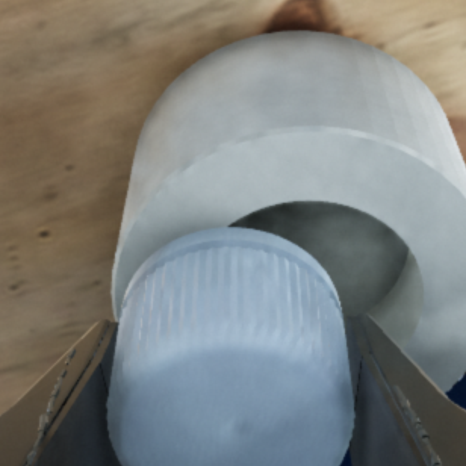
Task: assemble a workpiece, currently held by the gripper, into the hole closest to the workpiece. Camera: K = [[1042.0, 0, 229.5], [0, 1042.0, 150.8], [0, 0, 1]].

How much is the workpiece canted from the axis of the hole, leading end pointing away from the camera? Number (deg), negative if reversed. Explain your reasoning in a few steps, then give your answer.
Leading end at (231, 321)
20 mm back along its center line: (230, 415)
If it were straight, that would be at (229, 418)
The difference has a component of 2.4 px closer to the camera
At about 5.99 px/mm, that's 2.4 / 5.99 = 0.4 mm
Its rear end leans asin(0.4 / 20) = 1° that way, so its leading end points farther from the camera
Answer: 1

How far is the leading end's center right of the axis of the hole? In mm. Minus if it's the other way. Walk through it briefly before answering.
Leading end at (231, 321), hole at (305, 301)
Gap along the axis ≈ 0.7 mm
Pushed straight in, it lands at (231, 318)
Its miss has a component of 74.8 px left
Scale that way ≈ 6.94 px/mm
Offset = 74.8 / 6.94 = 10.8 mm
Answer: -10.8

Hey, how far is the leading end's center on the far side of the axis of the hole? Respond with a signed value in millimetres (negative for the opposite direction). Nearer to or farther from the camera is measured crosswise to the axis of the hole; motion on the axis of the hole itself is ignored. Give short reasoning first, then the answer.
Leading end at (231, 321), hole at (305, 301)
Gap along the axis ≈ 0.7 mm
Pushed straight in, it lands at (231, 318)
Its miss has a component of 14.2 px farther from the camera
Scale that way ≈ 5.62 px/mm
Offset = 14.2 / 5.62 = 2.5 mm
Answer: 2.5

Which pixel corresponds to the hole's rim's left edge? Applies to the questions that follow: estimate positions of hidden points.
(188, 305)

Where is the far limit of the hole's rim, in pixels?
(306, 392)

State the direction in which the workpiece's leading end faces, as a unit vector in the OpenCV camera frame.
[0.01, -0.45, 0.89]

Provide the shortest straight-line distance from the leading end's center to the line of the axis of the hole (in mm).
11.1 mm
